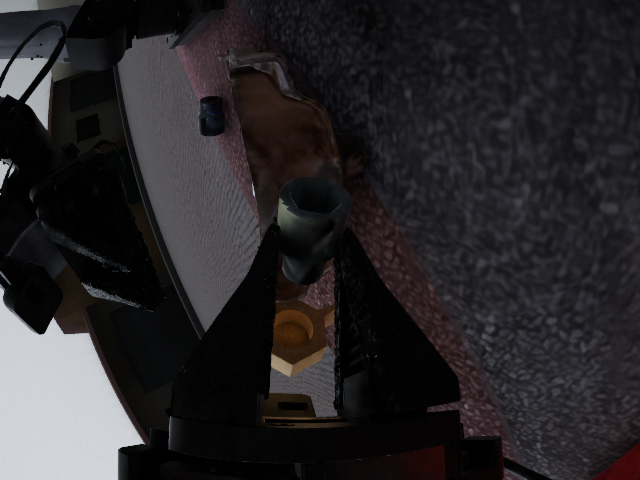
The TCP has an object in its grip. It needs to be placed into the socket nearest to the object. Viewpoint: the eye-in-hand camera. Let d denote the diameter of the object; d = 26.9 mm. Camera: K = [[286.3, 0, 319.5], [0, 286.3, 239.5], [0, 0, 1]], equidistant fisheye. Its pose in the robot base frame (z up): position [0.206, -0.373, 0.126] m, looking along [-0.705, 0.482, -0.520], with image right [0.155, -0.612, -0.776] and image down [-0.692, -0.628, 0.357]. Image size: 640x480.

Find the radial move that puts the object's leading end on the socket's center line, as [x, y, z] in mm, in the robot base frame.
[0.0, 7.5, -6.2]

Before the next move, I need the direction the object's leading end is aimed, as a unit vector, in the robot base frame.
[-1.00, -0.01, 0.01]

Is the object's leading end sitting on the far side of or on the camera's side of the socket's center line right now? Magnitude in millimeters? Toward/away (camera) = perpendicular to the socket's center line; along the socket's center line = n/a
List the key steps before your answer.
Leading end at [303, 269], socket at [291, 328]
Gap along the axis ≈ 82.2 mm
Pushed straight in, it lands at [290, 340]
Its miss has a component of 12.2 px towards the camera
Scale that way ≈ 1.25 px/mm
Offset = 12.2 / 1.25 = 9.8 mm
=> camera's side, 9.8 mm

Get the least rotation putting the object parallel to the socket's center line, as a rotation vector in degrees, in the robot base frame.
[0, 0, 0]

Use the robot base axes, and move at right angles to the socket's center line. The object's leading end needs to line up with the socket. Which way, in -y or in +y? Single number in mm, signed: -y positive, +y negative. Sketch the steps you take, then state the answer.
Move right ≈ -0.7 mm, along [0.00, -0.69, -0.72]
Move away from the camera ≈ 9.8 mm, along [0.00, 0.72, -0.69]
y: -0.7 × -0.69 + 9.8 × 0.72 = 7.5 mm
=> -7.5

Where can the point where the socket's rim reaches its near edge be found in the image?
[288, 348]

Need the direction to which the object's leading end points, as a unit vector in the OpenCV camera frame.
[-0.15, 0.70, 0.70]

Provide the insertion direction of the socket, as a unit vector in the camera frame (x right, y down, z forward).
[-0.15, 0.69, 0.71]

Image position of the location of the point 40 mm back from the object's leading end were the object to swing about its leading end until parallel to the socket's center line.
[315, 202]

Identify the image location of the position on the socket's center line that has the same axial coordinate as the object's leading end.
[304, 253]
